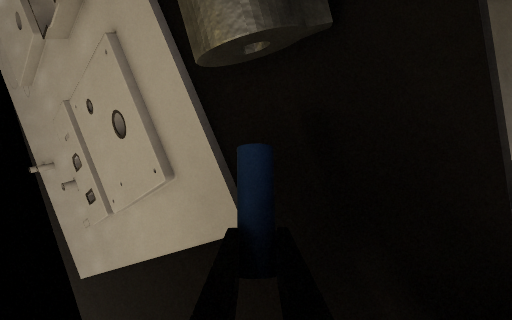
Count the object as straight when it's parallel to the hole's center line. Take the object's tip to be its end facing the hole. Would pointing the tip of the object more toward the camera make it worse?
No

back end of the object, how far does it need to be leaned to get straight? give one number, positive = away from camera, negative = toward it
+17°

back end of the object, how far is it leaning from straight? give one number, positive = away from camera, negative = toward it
-17°

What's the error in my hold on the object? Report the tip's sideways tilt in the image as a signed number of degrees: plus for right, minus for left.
14°

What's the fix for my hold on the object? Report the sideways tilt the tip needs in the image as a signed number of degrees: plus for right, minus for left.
-14°

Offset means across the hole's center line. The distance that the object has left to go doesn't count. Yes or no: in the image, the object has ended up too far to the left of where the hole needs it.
Yes
